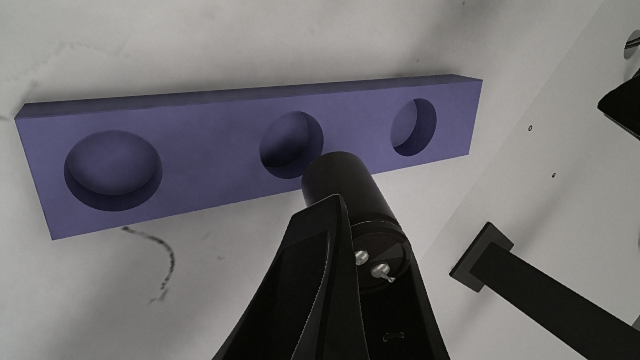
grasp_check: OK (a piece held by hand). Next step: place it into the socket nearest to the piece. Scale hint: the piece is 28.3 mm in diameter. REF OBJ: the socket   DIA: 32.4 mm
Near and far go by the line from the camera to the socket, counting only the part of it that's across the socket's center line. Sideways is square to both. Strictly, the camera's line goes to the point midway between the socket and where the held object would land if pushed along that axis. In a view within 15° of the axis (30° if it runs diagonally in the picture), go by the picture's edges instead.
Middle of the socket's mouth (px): (292, 146)
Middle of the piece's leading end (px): (334, 179)
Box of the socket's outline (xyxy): [259, 111, 323, 178]
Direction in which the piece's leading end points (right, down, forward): [-0.20, -0.54, 0.82]
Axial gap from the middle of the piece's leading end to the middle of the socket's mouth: 26.7 mm
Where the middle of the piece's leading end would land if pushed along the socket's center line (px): (305, 158)
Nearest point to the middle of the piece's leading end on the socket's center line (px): (320, 165)

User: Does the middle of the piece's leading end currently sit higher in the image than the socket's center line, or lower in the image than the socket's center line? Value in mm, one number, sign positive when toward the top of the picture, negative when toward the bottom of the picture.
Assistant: -1.5

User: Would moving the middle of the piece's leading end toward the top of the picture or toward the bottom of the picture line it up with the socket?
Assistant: Up

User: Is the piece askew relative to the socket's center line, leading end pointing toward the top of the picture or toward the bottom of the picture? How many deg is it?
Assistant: Up, 17.7°

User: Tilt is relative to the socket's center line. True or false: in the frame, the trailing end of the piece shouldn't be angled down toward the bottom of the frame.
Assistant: True

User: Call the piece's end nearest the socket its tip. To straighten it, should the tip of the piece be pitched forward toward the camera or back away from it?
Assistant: The tip should be pitched forward toward the camera.

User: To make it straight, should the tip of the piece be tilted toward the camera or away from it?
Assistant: The tip should be tilted 7.1° toward the camera.

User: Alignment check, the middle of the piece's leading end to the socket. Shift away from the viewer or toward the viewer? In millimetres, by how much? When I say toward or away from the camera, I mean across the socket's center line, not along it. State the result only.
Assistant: Toward, 9.7 mm

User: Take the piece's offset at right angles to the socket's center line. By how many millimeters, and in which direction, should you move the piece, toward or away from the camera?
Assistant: 9.7 mm toward the camera
